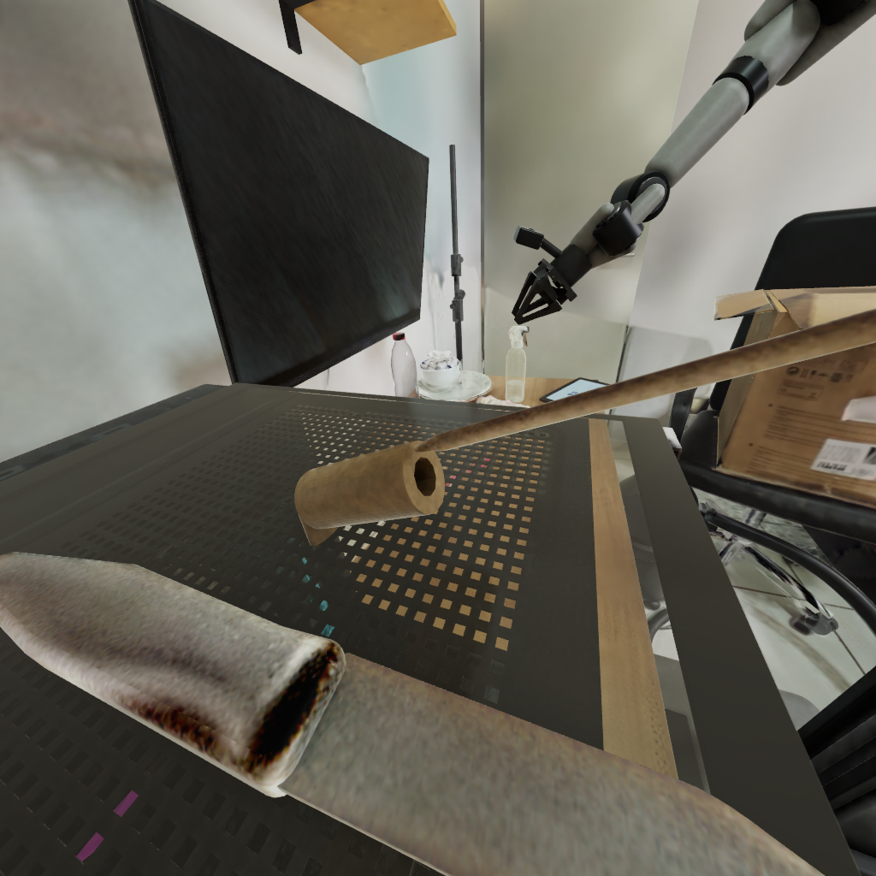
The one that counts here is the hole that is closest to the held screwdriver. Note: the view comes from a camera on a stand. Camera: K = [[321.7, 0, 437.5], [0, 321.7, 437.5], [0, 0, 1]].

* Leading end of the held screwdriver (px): [415, 449]
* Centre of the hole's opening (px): [425, 476]
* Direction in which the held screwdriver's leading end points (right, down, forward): [-0.84, 0.23, 0.50]
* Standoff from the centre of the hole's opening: 1.7 mm
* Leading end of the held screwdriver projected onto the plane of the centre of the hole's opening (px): [410, 450]

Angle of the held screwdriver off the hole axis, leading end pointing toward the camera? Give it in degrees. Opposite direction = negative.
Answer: -1

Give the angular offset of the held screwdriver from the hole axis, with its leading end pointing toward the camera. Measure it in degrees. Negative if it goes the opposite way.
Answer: -1

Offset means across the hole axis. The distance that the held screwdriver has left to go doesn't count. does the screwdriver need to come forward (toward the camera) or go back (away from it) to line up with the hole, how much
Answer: back, 4.1 mm

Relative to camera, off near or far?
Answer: Near
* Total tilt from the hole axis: 1°
